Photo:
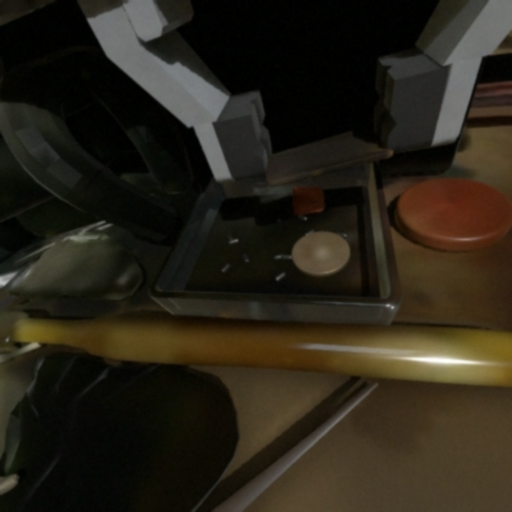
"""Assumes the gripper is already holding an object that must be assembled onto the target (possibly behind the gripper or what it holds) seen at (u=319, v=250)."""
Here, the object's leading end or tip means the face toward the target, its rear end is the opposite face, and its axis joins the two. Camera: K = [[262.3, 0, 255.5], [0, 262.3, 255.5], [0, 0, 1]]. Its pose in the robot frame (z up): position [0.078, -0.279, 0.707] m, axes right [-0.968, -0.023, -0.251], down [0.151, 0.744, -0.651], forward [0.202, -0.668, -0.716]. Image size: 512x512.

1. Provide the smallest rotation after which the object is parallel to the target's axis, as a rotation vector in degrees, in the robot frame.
[-2, 0, 0]
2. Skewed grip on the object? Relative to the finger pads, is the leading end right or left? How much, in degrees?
Unclear from this view: probably between 25° left and 6° right. A closer look or another angle would help.
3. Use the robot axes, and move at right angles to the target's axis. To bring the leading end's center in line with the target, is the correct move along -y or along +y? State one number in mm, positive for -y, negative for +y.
-3.2
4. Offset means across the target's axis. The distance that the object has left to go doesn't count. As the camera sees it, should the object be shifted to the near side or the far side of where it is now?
the near side
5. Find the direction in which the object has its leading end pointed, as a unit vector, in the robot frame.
[0.00, 0.03, -1.00]
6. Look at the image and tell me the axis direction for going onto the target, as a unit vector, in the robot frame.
[0.00, 0.00, -1.00]
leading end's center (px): (321, 160)
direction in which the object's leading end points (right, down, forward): [0.25, 0.67, 0.69]
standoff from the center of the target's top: 32.0 mm
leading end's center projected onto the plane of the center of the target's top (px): (327, 242)
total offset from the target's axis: 4.5 mm
